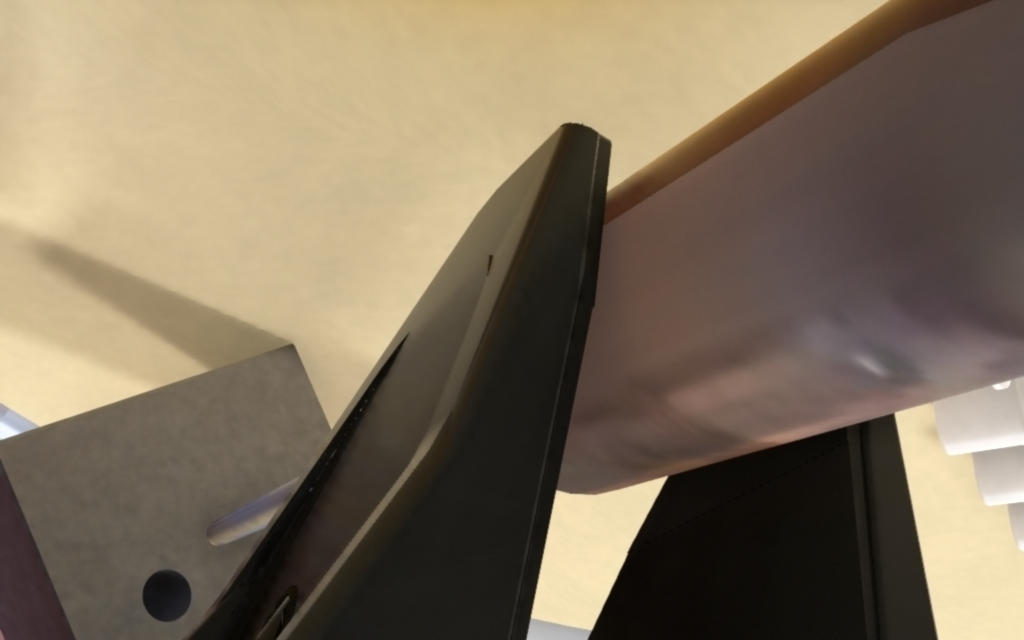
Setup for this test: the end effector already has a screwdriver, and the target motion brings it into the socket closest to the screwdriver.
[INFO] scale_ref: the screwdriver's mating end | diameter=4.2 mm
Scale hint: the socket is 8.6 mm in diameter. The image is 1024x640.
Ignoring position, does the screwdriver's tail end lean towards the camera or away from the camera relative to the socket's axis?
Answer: towards
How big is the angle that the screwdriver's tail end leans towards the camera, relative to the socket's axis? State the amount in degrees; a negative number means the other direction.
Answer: 13
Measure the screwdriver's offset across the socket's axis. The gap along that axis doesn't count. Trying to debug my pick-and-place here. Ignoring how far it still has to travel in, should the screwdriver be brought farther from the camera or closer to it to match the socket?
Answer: Closer
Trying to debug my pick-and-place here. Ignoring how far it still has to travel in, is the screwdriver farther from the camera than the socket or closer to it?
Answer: Farther
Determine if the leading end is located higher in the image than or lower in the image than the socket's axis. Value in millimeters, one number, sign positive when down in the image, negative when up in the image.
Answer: -6.3
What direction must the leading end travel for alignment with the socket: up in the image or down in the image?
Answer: down
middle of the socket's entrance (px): [167, 595]
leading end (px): [218, 533]
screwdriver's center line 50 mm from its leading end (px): [327, 483]
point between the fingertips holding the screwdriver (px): [620, 298]
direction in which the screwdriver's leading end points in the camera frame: [-0.48, 0.28, 0.83]
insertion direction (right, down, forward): [-0.65, 0.33, 0.68]
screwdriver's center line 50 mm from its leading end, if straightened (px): [401, 455]
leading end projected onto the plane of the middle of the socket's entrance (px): [177, 550]
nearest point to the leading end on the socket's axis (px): [209, 579]
